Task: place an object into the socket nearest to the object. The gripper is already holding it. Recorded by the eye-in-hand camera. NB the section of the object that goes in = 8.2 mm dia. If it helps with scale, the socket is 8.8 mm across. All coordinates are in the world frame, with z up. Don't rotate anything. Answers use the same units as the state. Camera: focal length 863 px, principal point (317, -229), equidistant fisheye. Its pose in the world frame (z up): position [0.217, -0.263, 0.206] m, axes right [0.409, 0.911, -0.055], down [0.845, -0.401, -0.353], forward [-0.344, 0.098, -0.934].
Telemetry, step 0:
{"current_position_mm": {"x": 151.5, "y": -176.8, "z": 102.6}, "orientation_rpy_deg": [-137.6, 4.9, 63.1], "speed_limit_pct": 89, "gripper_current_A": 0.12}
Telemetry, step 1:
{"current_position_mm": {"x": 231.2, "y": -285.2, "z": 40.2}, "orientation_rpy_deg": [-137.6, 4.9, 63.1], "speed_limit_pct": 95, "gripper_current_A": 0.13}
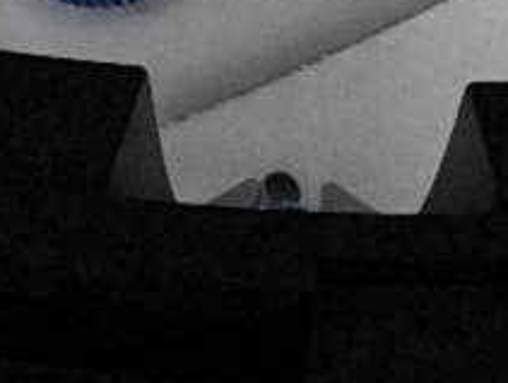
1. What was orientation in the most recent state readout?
[-137.6, 4.9, 63.1]

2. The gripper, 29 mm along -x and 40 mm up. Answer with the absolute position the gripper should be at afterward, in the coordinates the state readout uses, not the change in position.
{"x": 202.2, "y": -285.2, "z": 80.2}
